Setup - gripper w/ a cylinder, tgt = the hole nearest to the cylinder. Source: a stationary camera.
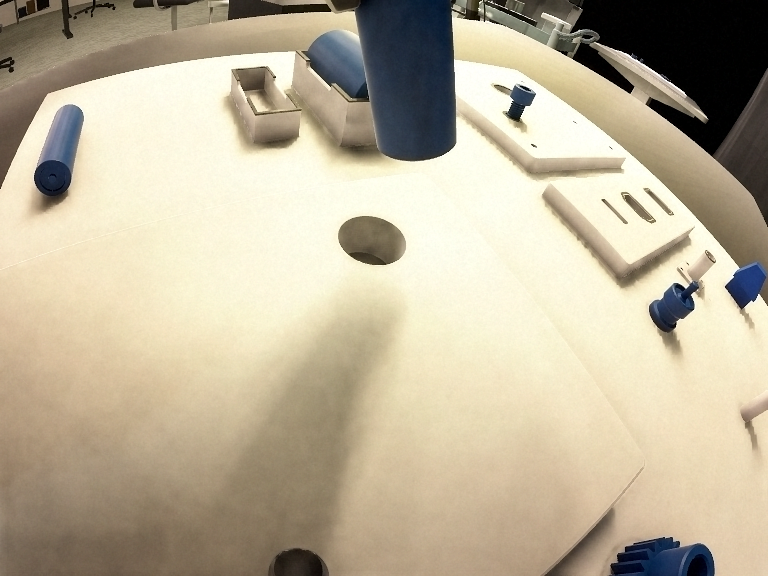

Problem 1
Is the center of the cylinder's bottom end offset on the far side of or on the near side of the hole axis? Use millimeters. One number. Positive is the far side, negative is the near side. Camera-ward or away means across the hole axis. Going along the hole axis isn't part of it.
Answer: +2.3
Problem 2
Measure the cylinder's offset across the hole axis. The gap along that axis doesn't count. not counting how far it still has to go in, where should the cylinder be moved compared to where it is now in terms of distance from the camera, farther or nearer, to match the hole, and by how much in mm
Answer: nearer, 2.3 mm
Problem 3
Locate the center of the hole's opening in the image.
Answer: (372, 238)
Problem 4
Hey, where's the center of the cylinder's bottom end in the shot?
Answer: (416, 142)
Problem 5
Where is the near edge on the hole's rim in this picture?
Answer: (365, 262)
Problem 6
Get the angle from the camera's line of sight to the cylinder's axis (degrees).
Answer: 61°
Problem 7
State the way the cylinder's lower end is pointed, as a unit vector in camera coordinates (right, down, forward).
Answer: [0.13, 0.63, 0.77]
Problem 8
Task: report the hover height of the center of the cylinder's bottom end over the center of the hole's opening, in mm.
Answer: 27.0 mm
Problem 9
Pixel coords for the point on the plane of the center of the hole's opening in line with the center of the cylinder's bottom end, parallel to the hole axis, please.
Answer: (387, 236)
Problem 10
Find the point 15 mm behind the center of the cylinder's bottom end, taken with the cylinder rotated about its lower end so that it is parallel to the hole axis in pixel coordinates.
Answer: (438, 75)
